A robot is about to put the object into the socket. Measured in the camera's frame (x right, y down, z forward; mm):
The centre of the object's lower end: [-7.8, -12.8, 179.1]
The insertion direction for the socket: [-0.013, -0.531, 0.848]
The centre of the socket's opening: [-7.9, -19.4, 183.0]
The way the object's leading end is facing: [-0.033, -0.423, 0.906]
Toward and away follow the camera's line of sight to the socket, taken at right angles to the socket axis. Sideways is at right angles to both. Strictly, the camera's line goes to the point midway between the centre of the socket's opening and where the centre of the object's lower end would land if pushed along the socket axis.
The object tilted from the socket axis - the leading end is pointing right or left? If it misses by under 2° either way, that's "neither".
neither
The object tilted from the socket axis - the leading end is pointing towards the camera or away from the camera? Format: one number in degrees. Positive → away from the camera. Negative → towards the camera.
+7
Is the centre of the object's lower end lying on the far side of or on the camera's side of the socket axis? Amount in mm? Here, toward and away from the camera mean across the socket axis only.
3.5 mm to the far side
